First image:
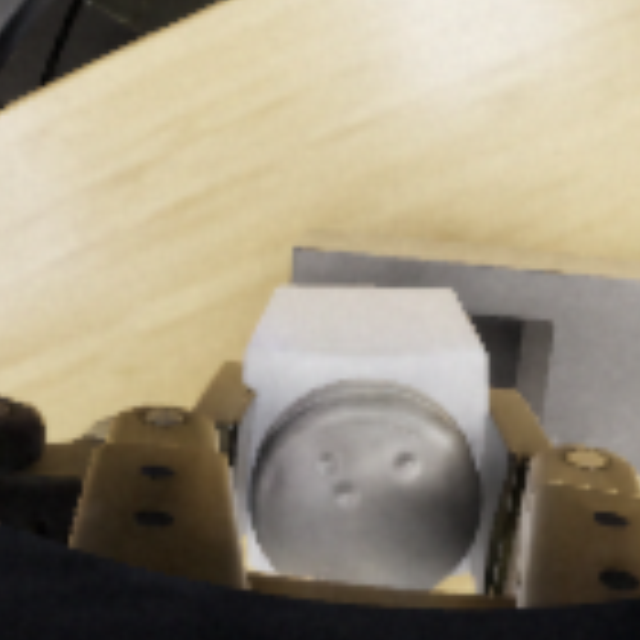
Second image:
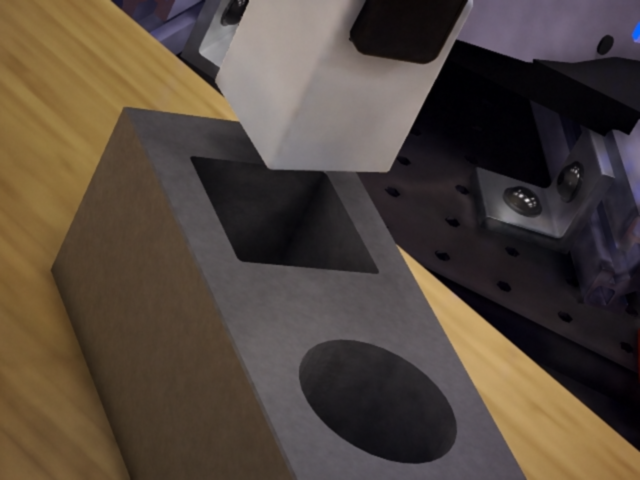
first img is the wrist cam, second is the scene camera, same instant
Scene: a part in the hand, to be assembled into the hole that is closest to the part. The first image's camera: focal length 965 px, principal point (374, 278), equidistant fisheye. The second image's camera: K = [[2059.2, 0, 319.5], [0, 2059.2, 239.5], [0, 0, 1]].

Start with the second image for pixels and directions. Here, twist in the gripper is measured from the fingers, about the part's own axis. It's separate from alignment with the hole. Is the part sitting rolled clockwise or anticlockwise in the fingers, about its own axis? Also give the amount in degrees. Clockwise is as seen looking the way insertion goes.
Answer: 6° anticlockwise

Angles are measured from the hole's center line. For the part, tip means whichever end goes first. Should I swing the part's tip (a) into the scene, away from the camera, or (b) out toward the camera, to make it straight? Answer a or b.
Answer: b

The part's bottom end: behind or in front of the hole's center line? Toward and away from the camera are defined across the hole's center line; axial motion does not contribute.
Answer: behind

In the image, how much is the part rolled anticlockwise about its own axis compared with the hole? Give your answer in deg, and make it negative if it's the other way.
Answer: 5

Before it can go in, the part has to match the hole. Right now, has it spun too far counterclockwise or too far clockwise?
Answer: counterclockwise
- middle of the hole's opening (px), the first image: (455, 403)
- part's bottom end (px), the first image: (363, 374)
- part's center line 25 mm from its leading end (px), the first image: (363, 413)
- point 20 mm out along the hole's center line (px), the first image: (465, 430)
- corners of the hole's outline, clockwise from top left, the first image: (373, 304), (555, 320), (531, 496), (356, 482)
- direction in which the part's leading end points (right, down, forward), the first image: [-0.01, -0.16, 0.99]
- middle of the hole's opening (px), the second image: (284, 214)
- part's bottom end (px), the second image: (301, 127)
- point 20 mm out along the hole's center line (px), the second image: (318, 149)
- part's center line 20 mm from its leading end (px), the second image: (331, 61)
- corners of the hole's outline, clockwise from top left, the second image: (188, 155), (325, 171), (380, 274), (238, 261)
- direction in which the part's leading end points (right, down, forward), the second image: [-0.37, 0.75, 0.56]
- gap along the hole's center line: 11.7 mm
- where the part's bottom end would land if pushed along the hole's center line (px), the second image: (282, 164)
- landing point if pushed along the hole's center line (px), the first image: (363, 362)
